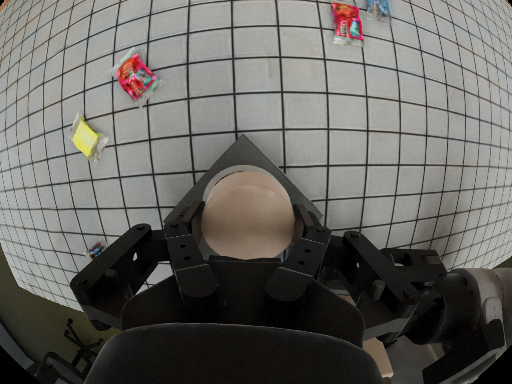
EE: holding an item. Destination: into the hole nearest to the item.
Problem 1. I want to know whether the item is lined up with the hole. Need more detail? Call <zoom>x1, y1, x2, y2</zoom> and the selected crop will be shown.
<zoom>190, 110, 330, 250</zoom>
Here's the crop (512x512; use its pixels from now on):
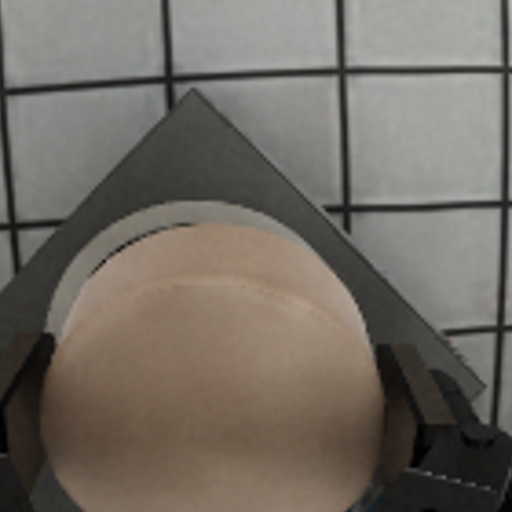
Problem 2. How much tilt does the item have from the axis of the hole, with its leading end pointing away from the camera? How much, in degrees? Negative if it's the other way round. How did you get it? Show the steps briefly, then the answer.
If it were straight, the item would be seen about 21° from end-on
It's seen about 31° from end-on
Its back end leans 31 - 21 = 10° away from the camera, so its leading end points toward the camera
=> -10
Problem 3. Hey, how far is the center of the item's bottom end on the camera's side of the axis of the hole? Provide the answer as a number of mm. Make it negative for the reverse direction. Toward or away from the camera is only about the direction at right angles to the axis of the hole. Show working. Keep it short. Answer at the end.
Leading end at x=215, y=367, hole at x=198, y=356
Gap along the axis ≈ 31.0 mm
Pushed straight in, it lands at x=217, y=322
Its miss has a component of 35.3 px toward the camera
Scale that way ≈ 3.87 px/mm
Offset = 35.3 / 3.87 = 9.1 mm
=> 9.1
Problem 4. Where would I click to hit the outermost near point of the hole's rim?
x=209, y=223
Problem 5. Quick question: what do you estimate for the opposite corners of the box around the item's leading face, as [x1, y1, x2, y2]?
[63, 222, 367, 485]
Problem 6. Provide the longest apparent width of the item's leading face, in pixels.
305 px
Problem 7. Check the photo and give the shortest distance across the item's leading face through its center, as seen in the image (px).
262 px
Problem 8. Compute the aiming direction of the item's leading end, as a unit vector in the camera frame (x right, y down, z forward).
[0.00, -0.45, 0.89]
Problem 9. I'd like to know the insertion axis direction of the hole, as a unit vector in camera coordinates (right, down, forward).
[-0.01, -0.27, 0.96]
